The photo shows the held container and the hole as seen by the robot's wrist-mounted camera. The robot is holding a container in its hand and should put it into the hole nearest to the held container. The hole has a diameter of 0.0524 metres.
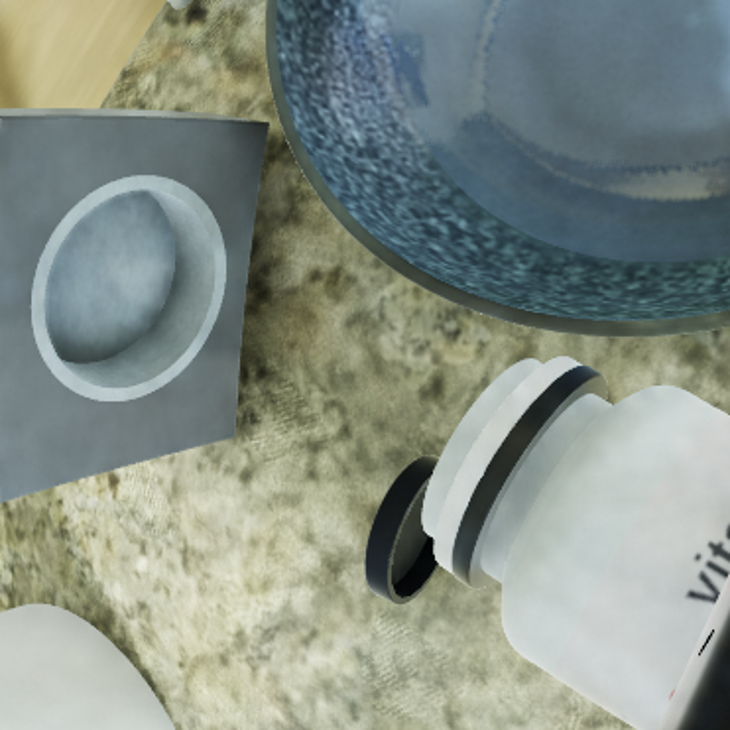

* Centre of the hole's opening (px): (133, 290)
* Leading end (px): (484, 448)
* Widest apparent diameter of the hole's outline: 205 px
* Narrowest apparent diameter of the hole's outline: 162 px
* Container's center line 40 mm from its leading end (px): (690, 576)
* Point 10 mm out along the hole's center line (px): (151, 299)
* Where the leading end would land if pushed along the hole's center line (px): (137, 280)
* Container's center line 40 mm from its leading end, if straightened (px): (694, 547)
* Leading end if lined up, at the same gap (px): (479, 464)
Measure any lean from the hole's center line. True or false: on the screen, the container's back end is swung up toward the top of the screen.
False
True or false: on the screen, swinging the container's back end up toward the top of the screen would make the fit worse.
False
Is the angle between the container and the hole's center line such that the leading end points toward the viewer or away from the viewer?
Toward
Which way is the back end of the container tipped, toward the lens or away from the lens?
Away from the lens
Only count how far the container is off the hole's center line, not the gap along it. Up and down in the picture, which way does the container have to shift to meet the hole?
Down
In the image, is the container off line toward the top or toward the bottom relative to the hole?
Toward the top
